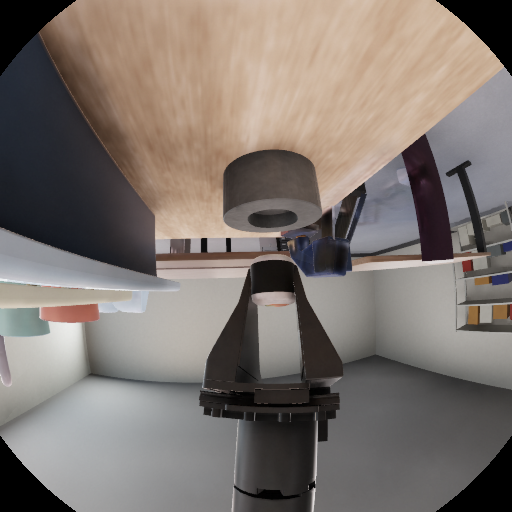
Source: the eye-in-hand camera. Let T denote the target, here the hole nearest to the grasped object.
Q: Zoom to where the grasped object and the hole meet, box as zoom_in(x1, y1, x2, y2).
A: zoom_in(180, 180, 360, 360)
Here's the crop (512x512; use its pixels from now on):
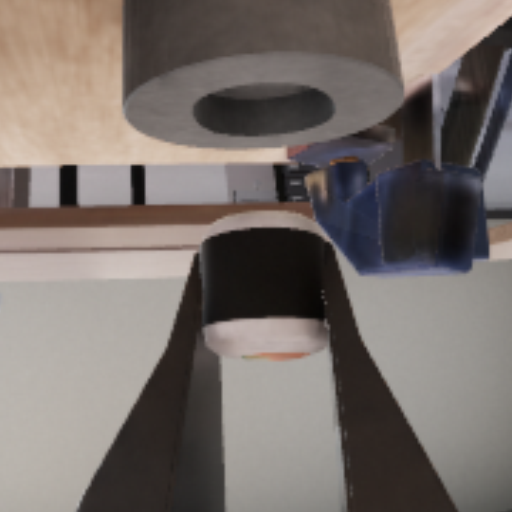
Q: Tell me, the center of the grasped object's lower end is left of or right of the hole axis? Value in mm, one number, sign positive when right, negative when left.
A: -2
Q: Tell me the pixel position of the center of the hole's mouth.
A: (264, 112)
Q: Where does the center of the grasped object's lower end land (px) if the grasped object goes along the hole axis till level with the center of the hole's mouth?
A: (258, 126)
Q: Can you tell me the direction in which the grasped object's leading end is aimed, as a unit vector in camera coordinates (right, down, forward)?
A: [-0.02, -0.94, 0.33]
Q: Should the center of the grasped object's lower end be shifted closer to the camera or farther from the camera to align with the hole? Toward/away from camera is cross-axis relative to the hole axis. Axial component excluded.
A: closer
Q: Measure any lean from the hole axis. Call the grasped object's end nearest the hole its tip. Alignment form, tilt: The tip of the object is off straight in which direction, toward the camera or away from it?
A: The tip is off straight by 10° away from the camera.
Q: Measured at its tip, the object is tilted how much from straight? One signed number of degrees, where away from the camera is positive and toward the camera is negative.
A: +10°
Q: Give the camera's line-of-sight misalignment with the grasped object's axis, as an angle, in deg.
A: 71°
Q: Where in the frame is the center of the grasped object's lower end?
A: (264, 224)
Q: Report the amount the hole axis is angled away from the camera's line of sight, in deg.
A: 71°
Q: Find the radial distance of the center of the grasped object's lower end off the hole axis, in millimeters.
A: 12 mm
